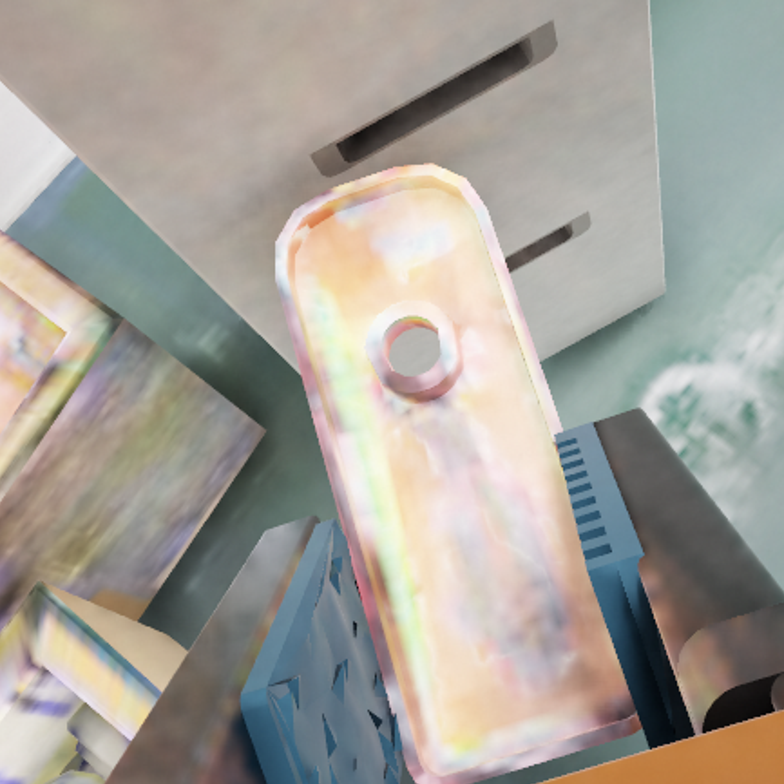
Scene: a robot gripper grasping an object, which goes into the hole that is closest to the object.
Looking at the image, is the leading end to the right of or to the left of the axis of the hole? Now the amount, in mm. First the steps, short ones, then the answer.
Leading end at (364, 186), hole at (436, 102)
Gap along the axis ≈ 5.6 mm
Pushed straight in, it lands at (343, 149)
Its miss has a component of 103.7 px to the left
Scale that way ≈ 8.8 px/mm
Offset = 103.7 / 8.8 = 11.8 mm
Final answer: 11.8 mm left
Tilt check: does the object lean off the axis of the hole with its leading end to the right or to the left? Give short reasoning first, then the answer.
Leading end at (364, 186)
50 mm back along its center line: (501, 634)
If it were straight, that would be at (587, 593)
The difference has a component of 97.3 px to the left
At about 10.37 px/mm, that's 97.3 / 10.37 = 9.4 mm
Its tail end leans asin(9.4 / 50) = 11° that way, so its leading end points to the right
Final answer: right
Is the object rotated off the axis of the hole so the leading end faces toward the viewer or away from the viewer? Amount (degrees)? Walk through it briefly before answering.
If it were straight, the object would be seen about 61° from end-on
It's seen about 65° from end-on
Its tail end leans 65 - 61 = 4° away from the viewer, so its leading end points toward the viewer
Final answer: 4° toward
